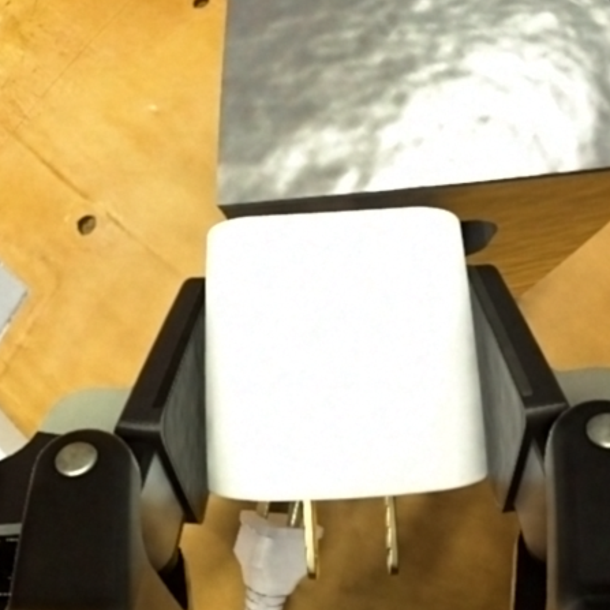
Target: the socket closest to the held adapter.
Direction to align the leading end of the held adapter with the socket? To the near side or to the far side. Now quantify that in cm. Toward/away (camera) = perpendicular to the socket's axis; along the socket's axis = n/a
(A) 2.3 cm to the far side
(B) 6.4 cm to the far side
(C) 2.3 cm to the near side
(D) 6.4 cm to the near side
A
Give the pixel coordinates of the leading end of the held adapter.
(334, 241)
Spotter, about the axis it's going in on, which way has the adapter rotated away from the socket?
Clockwise
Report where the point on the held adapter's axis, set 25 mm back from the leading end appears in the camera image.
(342, 384)
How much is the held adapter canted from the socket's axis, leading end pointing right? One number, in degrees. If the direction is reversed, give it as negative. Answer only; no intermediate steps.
+1
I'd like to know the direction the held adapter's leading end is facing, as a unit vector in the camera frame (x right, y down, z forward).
[-0.06, -0.90, 0.43]
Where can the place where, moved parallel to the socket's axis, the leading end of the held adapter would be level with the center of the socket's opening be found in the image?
(332, 219)
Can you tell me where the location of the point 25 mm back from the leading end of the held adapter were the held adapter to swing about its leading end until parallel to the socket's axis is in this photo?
(345, 384)
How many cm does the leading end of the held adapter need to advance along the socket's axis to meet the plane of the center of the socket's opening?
0.4 cm
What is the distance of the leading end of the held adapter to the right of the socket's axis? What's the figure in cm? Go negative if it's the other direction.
-1.2
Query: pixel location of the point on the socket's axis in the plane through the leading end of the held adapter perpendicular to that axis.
(397, 267)
